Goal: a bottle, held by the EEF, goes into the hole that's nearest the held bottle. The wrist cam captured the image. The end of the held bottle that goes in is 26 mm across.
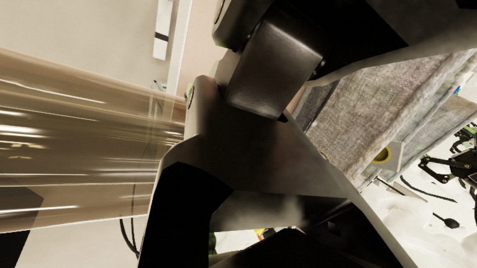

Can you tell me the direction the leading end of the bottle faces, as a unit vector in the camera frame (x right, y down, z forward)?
[0.81, 0.16, 0.56]
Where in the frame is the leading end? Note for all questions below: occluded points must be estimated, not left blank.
[317, 164]
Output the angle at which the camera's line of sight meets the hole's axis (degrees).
15°
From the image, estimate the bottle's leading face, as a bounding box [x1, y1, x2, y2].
[304, 150, 331, 178]
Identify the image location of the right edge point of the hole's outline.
[388, 153]
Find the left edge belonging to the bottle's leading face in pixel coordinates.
[304, 162]
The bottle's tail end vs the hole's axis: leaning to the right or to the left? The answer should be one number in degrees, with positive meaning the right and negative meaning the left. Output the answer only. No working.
-1
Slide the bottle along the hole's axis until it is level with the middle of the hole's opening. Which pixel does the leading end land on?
[377, 148]
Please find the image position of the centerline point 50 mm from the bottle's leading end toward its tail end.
[282, 161]
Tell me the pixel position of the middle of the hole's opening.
[376, 152]
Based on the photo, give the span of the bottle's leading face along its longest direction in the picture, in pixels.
28 px
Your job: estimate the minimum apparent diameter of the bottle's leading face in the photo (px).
26 px
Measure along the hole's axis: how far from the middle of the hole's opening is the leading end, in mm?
Hard to tell from this far: about 176 to 211 mm. A closer look would help.
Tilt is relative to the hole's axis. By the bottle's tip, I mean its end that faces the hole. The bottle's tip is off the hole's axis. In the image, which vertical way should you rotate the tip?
Up
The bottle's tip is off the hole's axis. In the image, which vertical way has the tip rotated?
Down
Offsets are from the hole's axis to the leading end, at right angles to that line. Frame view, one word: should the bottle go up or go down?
down
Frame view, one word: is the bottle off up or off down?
up
